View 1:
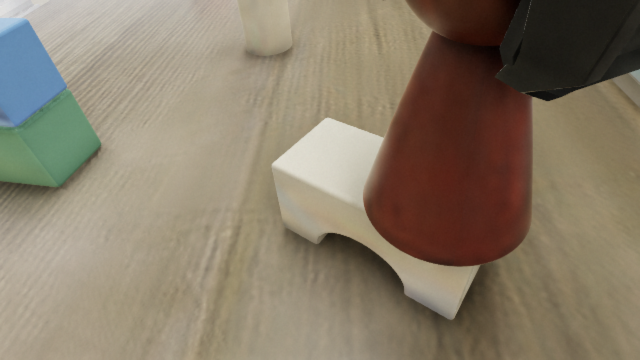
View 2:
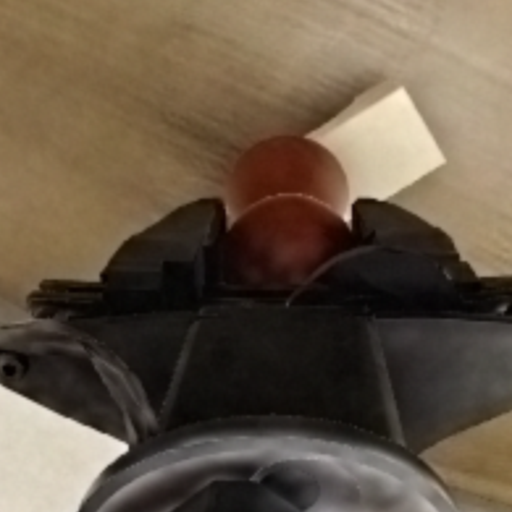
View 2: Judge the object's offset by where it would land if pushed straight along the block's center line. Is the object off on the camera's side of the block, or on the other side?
the other side

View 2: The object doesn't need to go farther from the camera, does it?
No, it doesn't.

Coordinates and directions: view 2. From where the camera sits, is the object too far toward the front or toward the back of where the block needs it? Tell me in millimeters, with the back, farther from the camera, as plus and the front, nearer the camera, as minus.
+3 mm

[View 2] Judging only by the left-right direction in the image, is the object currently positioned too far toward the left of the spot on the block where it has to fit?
Yes

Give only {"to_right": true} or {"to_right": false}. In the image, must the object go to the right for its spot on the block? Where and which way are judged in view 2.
{"to_right": true}

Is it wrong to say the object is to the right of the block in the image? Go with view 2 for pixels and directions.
Yes
